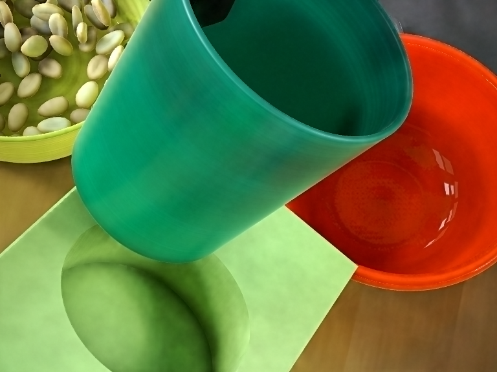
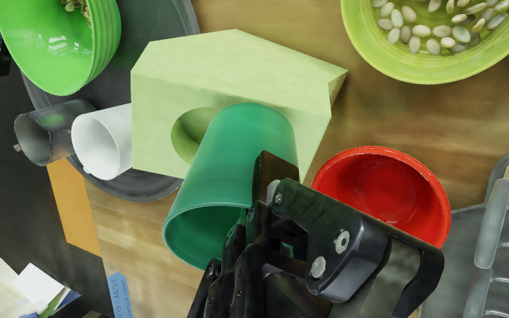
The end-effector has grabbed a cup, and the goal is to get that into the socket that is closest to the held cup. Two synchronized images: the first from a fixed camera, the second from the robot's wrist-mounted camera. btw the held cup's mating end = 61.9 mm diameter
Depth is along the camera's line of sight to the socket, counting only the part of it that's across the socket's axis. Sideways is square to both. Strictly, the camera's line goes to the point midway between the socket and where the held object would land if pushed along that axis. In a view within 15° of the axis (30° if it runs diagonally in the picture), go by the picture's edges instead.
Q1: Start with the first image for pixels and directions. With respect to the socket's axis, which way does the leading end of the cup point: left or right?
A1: left
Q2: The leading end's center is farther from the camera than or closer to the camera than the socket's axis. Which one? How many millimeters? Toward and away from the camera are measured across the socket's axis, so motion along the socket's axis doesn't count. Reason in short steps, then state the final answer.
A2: The first image: leading end at (150, 187), socket at (158, 302)
The second image: leading end at (251, 134), socket at (214, 142)
Let g be the gap along the axis, d the offset away from the first image's camera, and s the offset to the right in the first image
s ≈ -23.2 mm
In the first image it looks 26.2 mm out along the axis: 0.66 g + 0.75 d + 0.04 s = 26.2
In the second image it looks 22.5 mm across the axis (right is positive): 0.99 d + 0.12 s = 22.5
Solving: g = 12.1 mm, d = 25.5 mm
So: farther, 25.5 mm
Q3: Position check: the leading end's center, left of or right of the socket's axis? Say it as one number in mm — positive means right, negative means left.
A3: -23.2
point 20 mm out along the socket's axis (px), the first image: (187, 266)
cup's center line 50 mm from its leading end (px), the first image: (236, 94)
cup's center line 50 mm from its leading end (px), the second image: (242, 195)
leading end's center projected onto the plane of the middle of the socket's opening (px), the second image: (253, 123)
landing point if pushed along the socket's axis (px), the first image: (135, 209)
